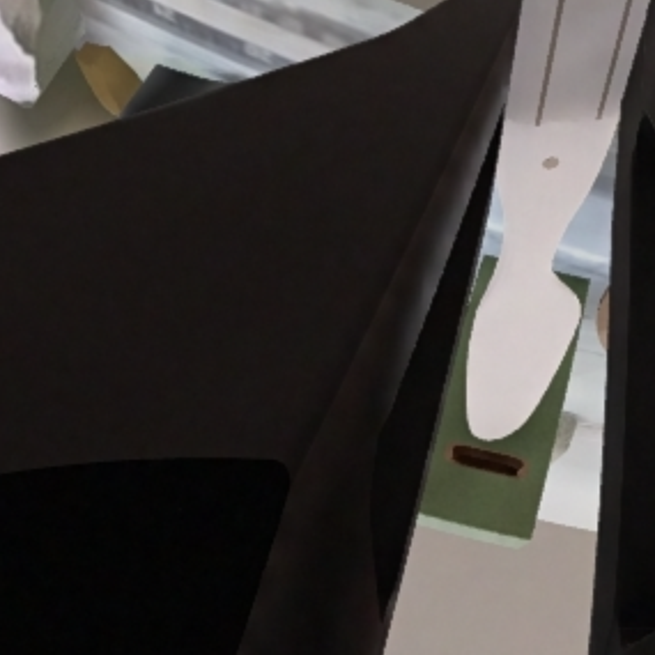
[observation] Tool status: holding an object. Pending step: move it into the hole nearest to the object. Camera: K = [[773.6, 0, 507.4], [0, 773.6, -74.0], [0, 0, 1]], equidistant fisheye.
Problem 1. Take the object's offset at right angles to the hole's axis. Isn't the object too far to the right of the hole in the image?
Yes
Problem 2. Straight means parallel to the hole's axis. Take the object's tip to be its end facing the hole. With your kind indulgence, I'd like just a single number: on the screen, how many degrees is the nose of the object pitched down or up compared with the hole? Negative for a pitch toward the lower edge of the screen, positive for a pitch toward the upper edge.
-7°
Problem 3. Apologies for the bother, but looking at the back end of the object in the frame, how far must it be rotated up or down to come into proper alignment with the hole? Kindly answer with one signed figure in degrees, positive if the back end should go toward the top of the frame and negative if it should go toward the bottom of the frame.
-7°
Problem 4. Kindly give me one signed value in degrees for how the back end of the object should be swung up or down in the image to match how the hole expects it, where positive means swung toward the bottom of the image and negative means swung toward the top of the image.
+7°
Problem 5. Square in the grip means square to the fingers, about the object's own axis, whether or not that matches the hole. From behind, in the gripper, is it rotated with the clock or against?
against
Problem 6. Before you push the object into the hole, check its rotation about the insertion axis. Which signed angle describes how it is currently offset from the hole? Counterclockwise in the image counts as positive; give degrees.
+25°
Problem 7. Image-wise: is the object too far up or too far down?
Too far up
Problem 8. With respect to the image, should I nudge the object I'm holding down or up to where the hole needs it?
down
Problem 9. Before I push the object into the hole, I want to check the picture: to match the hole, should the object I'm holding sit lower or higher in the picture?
lower
